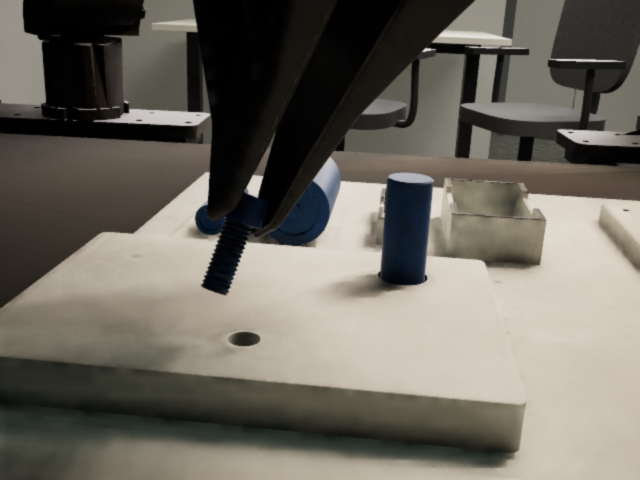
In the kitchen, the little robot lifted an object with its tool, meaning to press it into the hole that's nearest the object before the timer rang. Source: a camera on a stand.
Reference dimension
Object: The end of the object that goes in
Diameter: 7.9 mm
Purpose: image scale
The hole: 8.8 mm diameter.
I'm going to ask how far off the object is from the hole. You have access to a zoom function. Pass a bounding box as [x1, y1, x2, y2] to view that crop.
[150, 160, 380, 390]
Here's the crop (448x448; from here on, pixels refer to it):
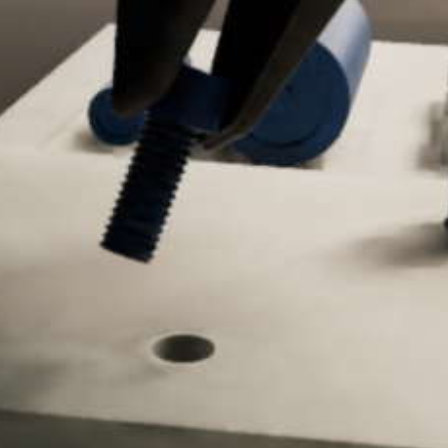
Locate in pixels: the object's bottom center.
(125, 254)
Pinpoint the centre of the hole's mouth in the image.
(183, 347)
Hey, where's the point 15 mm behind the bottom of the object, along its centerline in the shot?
(161, 153)
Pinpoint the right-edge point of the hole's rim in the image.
(214, 347)
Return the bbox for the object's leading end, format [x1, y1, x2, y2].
[97, 244, 152, 264]
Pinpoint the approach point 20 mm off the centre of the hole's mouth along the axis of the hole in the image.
(184, 217)
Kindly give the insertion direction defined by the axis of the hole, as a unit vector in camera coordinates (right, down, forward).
[-0.04, 0.95, 0.31]
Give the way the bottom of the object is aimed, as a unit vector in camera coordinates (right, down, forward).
[-0.34, 0.94, 0.00]
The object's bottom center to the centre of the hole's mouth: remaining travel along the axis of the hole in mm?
14.5 mm
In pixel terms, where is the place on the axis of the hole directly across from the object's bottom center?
(184, 254)
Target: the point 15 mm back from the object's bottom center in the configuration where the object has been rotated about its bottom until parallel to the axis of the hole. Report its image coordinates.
(124, 152)
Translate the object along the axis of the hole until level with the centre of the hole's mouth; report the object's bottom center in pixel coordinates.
(125, 347)
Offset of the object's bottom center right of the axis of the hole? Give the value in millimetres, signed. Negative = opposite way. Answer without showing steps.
-8.2
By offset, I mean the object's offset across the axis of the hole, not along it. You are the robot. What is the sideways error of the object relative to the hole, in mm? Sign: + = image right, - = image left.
-8.2 mm
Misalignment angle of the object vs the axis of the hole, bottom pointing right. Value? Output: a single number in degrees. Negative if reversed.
-20
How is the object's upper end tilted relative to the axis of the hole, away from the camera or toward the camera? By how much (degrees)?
16° away
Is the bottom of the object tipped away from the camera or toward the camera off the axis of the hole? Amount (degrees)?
16° toward
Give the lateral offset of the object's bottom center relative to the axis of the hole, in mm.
8.2
